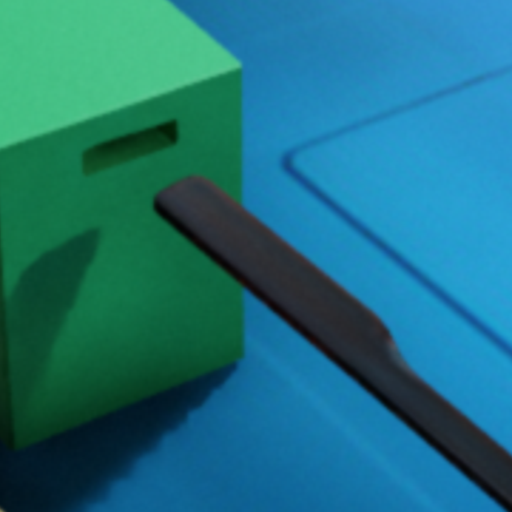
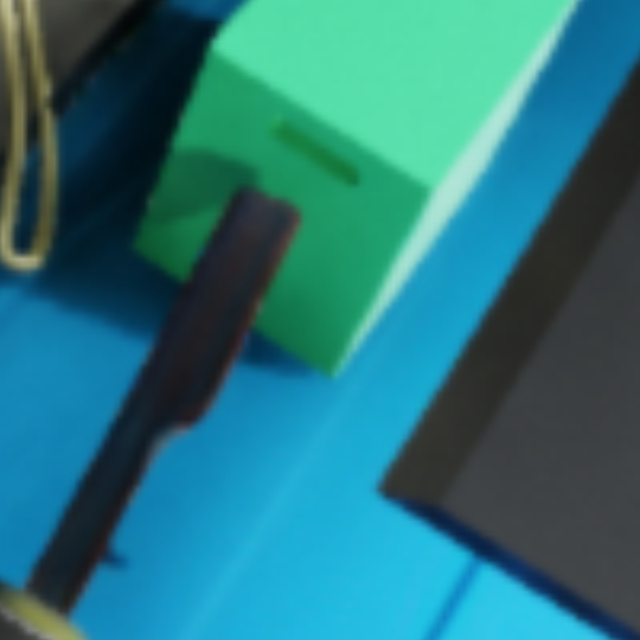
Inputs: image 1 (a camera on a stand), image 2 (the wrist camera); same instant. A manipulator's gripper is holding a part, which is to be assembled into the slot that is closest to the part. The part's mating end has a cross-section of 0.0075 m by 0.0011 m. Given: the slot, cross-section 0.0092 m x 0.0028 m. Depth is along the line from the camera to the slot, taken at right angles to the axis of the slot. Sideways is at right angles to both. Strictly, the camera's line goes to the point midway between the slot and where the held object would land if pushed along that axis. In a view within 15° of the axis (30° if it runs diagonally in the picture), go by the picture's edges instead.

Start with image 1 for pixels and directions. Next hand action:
Swing the part's back end 10° closer to the camera, pivoting on its leading end. Turn it 11° counterclockwise, as seen from its back end. Then guide it straight in.
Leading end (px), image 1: (171, 184)
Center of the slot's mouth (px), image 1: (130, 146)
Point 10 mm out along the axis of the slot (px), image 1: (191, 205)
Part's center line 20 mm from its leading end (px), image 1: (329, 327)
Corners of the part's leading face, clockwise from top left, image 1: (144, 187), (201, 171), (199, 181), (141, 198)
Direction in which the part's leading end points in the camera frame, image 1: [-0.64, -0.49, 0.59]
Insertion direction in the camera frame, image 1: [-0.55, -0.42, 0.72]
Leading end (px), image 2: (275, 196)
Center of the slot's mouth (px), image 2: (314, 151)
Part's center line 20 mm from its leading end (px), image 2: (172, 374)
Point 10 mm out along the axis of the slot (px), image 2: (258, 220)
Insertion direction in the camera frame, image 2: [0.51, -0.51, 0.70]
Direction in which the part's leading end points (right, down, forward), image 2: [0.43, -0.64, 0.63]
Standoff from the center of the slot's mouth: 0.7 cm
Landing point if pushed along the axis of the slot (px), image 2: (314, 148)
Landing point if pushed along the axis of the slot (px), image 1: (129, 143)
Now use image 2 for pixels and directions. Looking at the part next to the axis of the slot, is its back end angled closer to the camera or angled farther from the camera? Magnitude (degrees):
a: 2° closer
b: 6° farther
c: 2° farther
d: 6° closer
b
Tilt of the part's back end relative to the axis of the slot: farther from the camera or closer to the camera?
Farther
